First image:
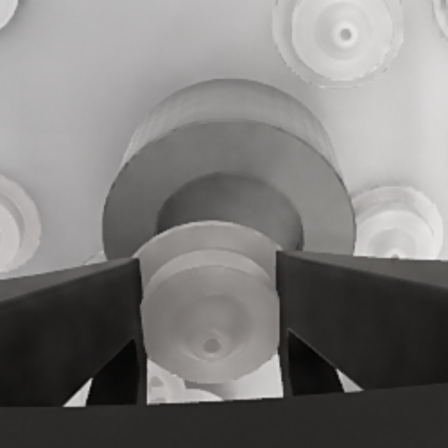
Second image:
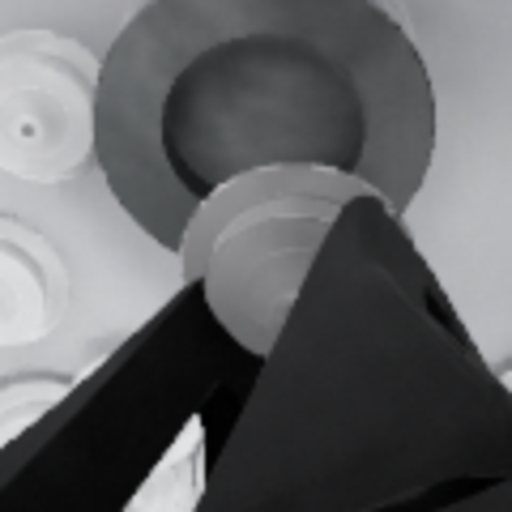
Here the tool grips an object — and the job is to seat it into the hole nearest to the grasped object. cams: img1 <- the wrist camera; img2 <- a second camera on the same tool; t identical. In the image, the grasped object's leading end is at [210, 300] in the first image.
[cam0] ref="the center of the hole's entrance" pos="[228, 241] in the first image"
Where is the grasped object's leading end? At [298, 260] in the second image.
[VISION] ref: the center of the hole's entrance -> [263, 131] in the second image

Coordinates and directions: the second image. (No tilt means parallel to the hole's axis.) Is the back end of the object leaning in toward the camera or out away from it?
away
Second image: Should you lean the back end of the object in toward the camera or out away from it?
toward
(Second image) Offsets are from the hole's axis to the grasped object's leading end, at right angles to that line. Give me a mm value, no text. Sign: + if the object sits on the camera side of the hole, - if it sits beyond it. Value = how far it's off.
-4
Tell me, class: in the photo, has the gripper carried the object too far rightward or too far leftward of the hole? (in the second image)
It has carried it too far rightward.
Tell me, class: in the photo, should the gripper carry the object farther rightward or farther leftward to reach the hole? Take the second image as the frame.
It should carry it farther leftward.
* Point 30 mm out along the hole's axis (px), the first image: [224, 332]
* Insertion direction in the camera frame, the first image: [0.03, -0.48, 0.87]
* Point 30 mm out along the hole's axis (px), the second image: [257, 230]
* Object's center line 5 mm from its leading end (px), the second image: [296, 282]
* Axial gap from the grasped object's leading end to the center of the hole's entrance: 0.030 m
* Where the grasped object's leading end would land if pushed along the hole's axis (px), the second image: [297, 156]
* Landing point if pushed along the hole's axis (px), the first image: [217, 213]
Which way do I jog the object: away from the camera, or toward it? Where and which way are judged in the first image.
away
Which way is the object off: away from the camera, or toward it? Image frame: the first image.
toward
